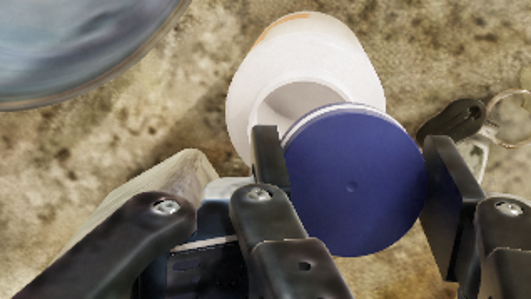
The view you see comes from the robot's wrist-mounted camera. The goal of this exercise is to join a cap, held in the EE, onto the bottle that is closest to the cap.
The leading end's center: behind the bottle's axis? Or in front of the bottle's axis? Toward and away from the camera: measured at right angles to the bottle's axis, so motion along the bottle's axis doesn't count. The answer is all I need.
Behind

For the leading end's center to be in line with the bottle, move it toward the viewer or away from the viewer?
Toward

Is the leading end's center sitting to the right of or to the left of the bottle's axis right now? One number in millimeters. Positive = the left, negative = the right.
-10

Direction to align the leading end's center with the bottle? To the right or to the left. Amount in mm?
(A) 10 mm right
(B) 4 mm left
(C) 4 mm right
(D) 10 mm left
D

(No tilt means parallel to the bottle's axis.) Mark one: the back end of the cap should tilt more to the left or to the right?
left

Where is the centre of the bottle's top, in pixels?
(303, 132)

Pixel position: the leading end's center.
(343, 173)

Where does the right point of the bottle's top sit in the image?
(361, 128)

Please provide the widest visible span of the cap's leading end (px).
147

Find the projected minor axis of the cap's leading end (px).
139

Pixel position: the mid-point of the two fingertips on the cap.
(344, 159)

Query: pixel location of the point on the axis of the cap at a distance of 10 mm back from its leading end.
(349, 183)

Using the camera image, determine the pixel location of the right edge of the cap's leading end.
(417, 167)

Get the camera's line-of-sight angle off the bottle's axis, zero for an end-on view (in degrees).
16

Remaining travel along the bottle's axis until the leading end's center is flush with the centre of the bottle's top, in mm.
5 mm

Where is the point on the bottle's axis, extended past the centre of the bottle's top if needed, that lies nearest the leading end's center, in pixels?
(303, 136)

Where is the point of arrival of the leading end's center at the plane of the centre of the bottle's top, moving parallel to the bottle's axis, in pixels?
(342, 167)
